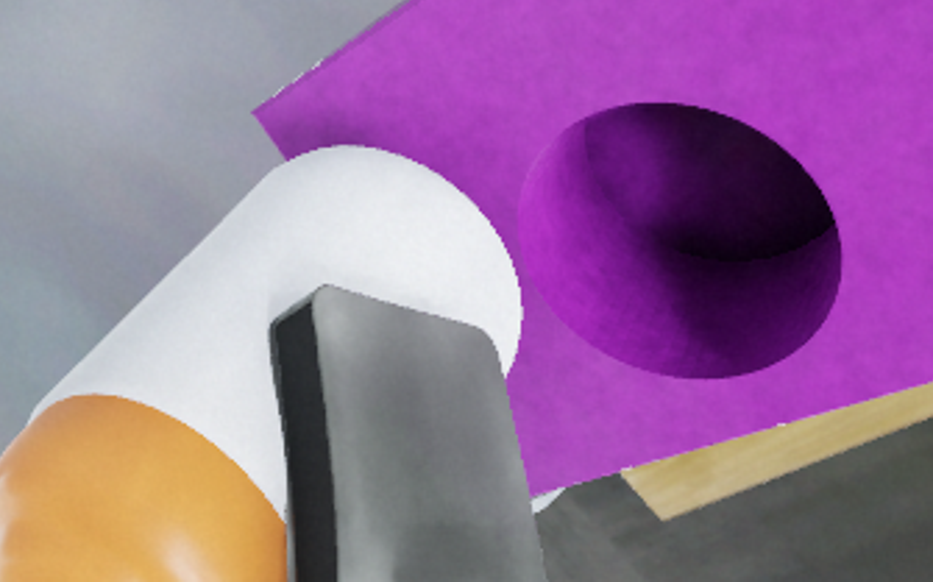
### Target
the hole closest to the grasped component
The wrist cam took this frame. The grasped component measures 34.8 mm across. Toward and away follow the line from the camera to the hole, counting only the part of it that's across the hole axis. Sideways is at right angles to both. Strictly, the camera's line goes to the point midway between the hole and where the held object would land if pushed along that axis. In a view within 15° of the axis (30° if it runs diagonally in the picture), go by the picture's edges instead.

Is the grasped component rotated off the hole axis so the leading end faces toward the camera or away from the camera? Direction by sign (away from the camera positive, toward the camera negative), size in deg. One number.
0
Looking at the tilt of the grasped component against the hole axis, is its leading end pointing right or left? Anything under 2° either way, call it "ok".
ok
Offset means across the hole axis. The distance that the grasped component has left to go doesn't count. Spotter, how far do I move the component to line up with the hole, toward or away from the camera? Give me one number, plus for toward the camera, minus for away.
+14 mm
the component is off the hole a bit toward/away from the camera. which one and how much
away, 14 mm
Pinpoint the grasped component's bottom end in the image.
(382, 274)
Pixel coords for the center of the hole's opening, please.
(668, 246)
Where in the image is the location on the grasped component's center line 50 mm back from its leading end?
(130, 574)
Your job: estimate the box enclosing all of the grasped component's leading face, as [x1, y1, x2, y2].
[258, 143, 523, 397]
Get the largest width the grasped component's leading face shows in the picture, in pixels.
292 px
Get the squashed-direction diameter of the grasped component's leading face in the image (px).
222 px
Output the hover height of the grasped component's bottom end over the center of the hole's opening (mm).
17 mm
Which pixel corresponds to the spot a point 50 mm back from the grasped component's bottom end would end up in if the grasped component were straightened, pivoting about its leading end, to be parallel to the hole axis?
(126, 574)
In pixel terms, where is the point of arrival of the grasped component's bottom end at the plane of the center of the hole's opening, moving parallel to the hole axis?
(437, 211)
